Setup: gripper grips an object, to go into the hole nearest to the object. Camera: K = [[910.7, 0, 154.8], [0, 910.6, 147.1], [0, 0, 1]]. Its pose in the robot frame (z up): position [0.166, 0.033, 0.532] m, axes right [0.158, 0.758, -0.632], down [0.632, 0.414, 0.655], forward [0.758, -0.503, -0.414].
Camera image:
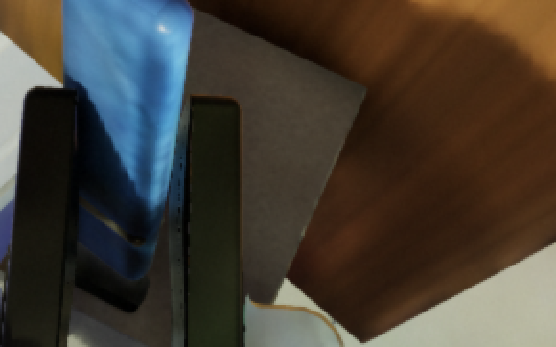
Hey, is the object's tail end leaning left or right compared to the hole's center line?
left
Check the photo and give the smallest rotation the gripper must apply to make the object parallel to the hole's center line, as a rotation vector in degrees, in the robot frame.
[3, 7, -7]
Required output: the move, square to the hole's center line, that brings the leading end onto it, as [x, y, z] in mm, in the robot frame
[-0.2, -0.5, 0.1]
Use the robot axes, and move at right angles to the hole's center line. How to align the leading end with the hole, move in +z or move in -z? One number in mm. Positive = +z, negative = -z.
0
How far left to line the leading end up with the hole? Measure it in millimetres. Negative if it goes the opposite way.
0
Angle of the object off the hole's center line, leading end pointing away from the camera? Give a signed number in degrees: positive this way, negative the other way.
-10
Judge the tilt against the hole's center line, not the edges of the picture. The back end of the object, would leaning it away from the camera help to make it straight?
No
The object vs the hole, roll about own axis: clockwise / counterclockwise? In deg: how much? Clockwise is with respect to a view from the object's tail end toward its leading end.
15° clockwise
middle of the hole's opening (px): (97, 274)
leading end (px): (105, 248)
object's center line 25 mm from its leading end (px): (114, 154)
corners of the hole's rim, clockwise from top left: (61, 233), (154, 280), (135, 317), (41, 269)
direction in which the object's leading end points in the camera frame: [-0.10, 0.61, 0.79]
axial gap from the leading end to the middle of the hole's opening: 14 mm
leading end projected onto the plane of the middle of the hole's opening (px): (100, 276)
